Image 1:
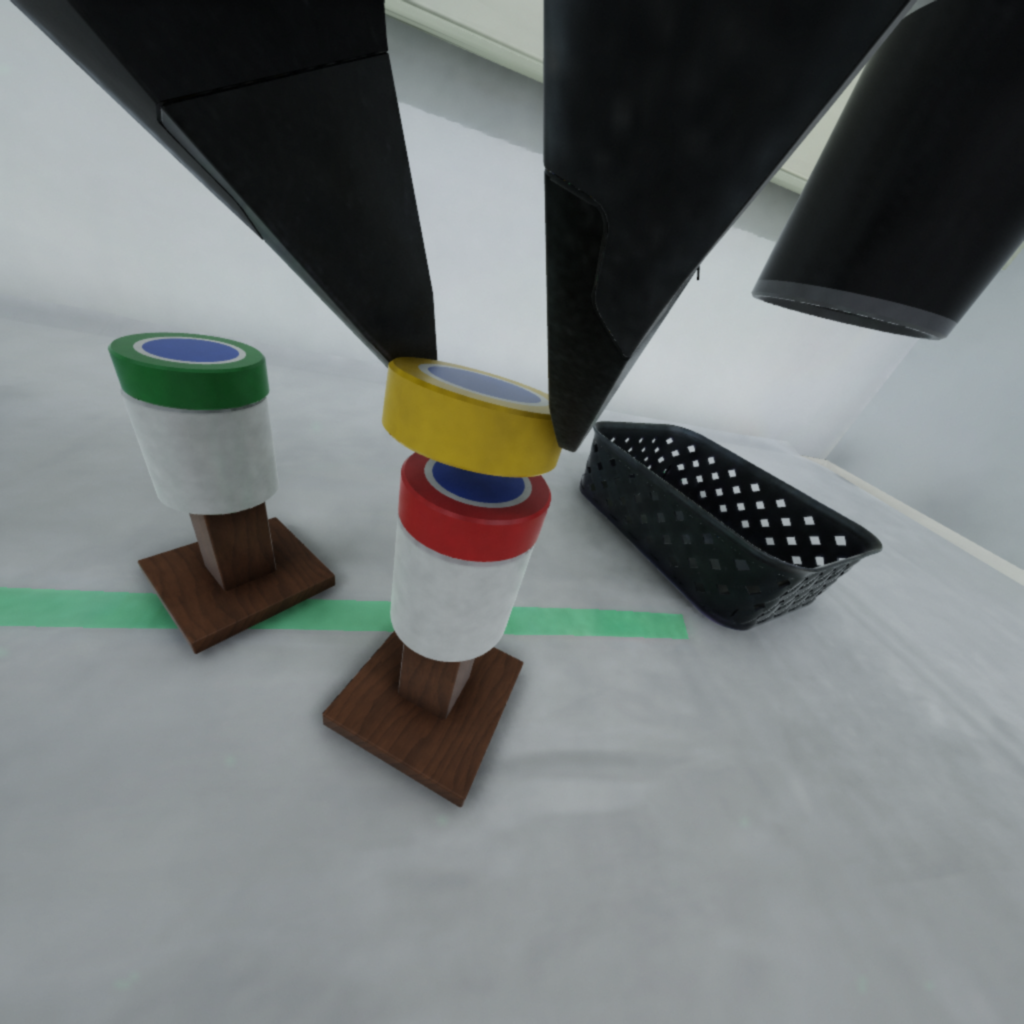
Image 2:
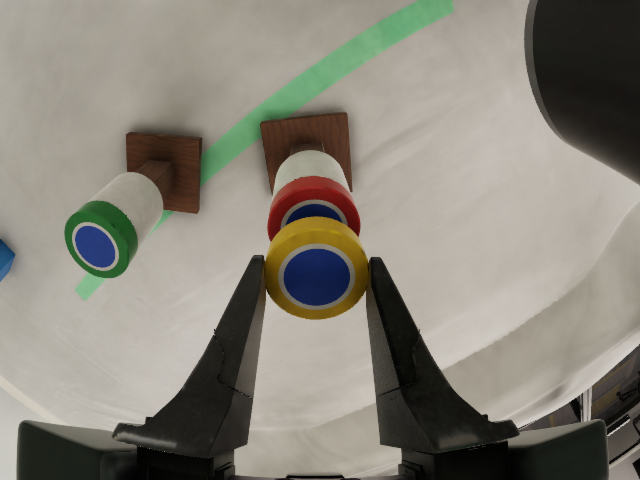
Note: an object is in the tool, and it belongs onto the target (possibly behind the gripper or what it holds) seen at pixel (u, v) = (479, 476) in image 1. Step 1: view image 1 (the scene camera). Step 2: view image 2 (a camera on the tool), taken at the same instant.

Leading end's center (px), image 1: [472, 440]
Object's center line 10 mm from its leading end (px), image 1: [482, 397]
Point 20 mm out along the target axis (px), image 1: [494, 404]
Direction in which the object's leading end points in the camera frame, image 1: [-0.27, 0.86, 0.43]
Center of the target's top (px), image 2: [314, 230]
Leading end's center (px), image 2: [315, 262]
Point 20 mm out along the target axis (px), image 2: [316, 256]
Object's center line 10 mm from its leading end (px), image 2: [316, 274]
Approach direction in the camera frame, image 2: [-0.06, -0.52, 0.85]
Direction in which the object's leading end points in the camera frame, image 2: [-0.04, -0.41, 0.91]
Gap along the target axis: 12.8 mm
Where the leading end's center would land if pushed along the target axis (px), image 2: [314, 245]
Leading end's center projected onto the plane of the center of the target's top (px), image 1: [464, 486]
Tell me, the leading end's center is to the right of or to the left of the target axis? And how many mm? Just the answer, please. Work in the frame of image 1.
Left, 3.4 mm
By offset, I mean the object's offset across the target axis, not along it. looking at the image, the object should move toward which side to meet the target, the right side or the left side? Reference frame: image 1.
the right side
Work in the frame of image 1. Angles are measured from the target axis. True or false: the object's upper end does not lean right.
false
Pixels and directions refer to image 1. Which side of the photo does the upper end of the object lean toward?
The right.
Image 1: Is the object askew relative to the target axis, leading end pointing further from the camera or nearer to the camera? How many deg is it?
Nearer, 7°
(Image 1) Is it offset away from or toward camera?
Toward
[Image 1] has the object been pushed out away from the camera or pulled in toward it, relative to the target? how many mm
pulled in toward the camera, 6.9 mm
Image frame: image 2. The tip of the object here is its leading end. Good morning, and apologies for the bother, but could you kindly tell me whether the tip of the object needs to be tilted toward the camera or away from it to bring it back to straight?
Toward
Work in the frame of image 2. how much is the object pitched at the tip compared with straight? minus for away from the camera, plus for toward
-7°
